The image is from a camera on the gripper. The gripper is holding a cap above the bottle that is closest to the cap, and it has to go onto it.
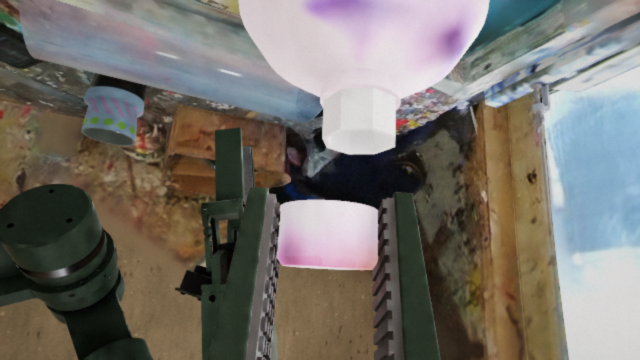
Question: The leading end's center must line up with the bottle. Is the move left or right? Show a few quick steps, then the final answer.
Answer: Leading end at [329, 209], bottle at [359, 142]
Gap along the axis ≈ 20.7 mm
Pushed straight on, it lands at [332, 141]
Its miss has a component of 26.9 px left
Scale that way ≈ 3.38 px/mm
Offset = 26.9 / 3.38 = 8.0 mm
Answer: Right
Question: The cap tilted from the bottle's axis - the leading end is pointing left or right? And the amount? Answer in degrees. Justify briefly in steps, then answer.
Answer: Leading end at [329, 209]
10 mm back along its center line: [327, 245]
If it were straight, that would be at [327, 245]
The difference has a component of 0.2 px right
At about 3.64 px/mm, that's 0.2 / 3.64 = 0.1 mm
Its tail end leans asin(0.1 / 10) = 1° that way, so its leading end points left
Answer: Left, 1°
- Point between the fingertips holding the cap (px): [328, 220]
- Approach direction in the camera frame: [0.05, -0.96, 0.27]
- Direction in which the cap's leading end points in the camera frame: [0.05, -0.96, 0.26]
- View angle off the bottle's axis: 69°
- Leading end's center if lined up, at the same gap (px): [357, 211]
